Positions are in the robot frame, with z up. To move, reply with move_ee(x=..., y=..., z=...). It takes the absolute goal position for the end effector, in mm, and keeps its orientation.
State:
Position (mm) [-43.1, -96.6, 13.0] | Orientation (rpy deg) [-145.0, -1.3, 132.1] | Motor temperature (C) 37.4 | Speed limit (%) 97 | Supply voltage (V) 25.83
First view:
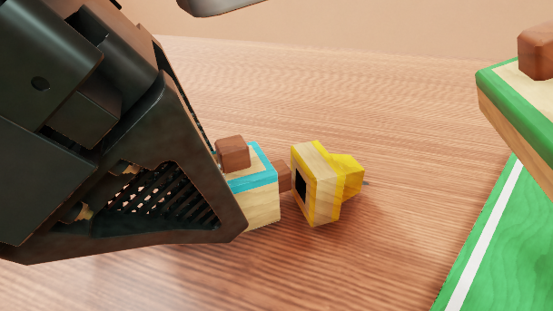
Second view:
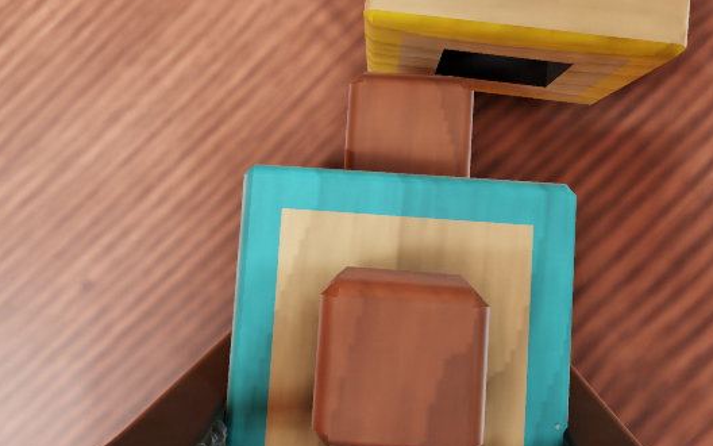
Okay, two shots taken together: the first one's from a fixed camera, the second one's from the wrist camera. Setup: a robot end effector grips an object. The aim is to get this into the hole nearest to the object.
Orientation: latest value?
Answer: [-145.0, -1.3, 132.1]
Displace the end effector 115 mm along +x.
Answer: move_ee(x=71.9, y=-96.6, z=13.0)
